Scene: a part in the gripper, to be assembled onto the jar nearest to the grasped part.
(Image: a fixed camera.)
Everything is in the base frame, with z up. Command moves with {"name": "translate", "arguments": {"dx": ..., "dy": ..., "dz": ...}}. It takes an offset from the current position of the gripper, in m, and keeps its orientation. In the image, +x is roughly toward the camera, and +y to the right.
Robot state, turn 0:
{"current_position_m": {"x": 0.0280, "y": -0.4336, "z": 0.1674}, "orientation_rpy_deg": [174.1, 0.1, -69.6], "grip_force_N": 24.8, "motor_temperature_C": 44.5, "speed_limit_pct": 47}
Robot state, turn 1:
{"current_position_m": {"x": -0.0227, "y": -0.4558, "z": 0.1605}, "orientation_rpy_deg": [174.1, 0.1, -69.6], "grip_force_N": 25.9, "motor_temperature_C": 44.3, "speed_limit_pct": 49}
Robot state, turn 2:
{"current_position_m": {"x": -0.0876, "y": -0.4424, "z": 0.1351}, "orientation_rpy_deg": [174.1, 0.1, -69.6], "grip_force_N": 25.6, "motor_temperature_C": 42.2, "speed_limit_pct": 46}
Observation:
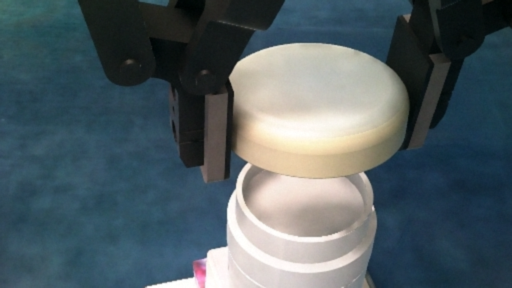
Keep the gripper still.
{"name": "translate", "arguments": {"dx": 0.0000, "dy": 0.0000, "dz": 0.0000}}
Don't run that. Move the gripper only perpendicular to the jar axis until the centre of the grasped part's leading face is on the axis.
{"name": "translate", "arguments": {"dx": 0.0002, "dy": 0.0003, "dz": 0.0000}}
